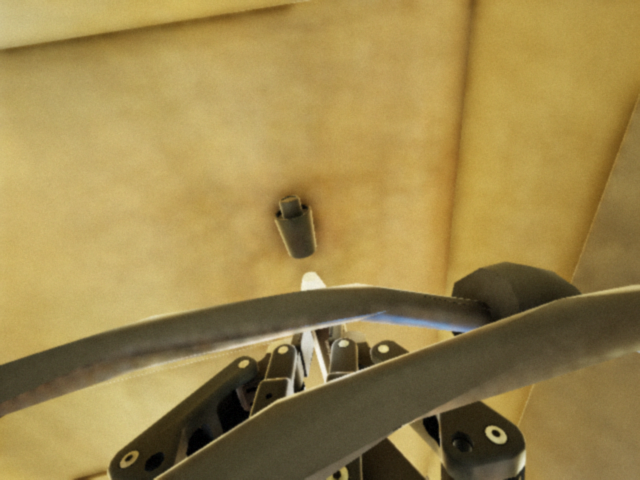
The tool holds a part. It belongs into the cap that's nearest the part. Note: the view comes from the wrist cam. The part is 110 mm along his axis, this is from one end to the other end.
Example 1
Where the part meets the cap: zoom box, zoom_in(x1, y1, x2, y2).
zoom_in(270, 220, 370, 320)
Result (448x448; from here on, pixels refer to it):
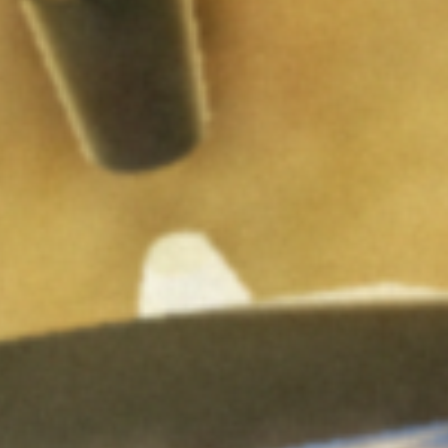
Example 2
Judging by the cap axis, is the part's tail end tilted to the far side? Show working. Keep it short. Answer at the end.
Leading end at [178, 254]
10 mm back along its center line: [194, 314]
If it were straight, that would be at [196, 318]
The difference has a component of 4.2 px to the far side
At about 5.12 px/mm, that's 4.2 / 5.12 = 0.8 mm
Its tail end leans asin(0.8 / 10) = 5° that way, so its leading end points to the near side
Answer: yes
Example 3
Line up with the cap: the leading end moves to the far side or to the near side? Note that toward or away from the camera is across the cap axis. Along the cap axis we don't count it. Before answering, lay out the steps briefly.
Leading end at [178, 254], cap at [146, 136]
Gap along the axis ≈ 12.0 mm
Pushed straight in, it lands at [156, 172]
Its miss has a component of 37.4 px to the near side
Scale that way ≈ 4.35 px/mm
Offset = 37.4 / 4.35 = 8.6 mm
Answer: far side
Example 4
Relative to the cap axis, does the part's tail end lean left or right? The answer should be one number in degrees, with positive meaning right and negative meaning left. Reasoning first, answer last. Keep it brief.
Leading end at [178, 254]
10 mm back along its center line: [194, 314]
If it were straight, that would be at [196, 318]
The difference has a component of 0.6 px left
At about 8.07 px/mm, that's 0.6 / 8.07 = 0.1 mm
Its tail end leans asin(0.1 / 10) = 1° that way, so its leading end points right
Answer: -1
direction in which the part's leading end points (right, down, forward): [-0.17, -0.82, -0.55]
